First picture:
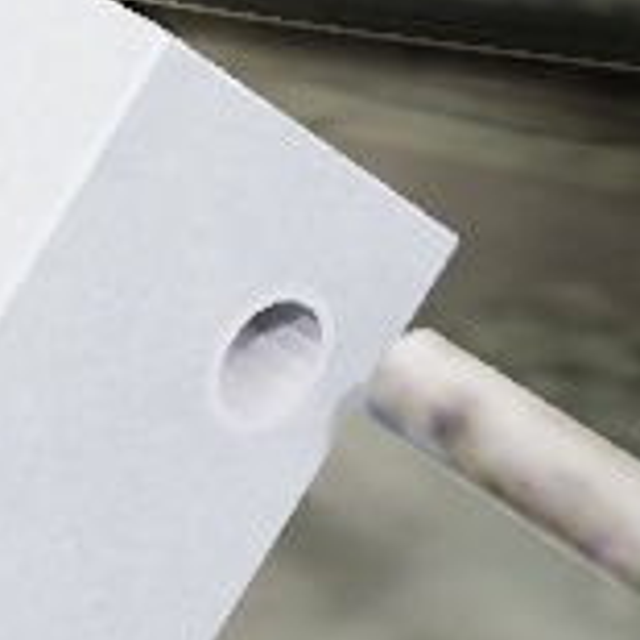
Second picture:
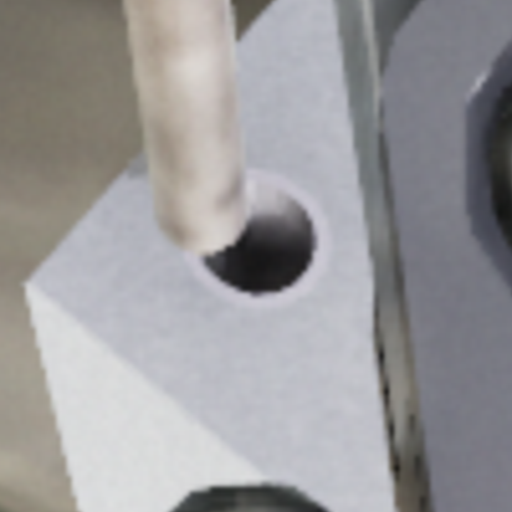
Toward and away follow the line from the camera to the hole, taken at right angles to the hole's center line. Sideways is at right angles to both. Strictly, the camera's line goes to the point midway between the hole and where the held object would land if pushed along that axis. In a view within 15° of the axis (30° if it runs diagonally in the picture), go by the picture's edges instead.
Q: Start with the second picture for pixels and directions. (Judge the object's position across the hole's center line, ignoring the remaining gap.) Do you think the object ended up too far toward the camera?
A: Yes
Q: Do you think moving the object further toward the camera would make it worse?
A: Yes
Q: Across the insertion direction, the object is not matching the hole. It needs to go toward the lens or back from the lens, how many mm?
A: Back from the lens, 1.7 mm.
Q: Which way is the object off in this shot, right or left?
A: It's off to the left.
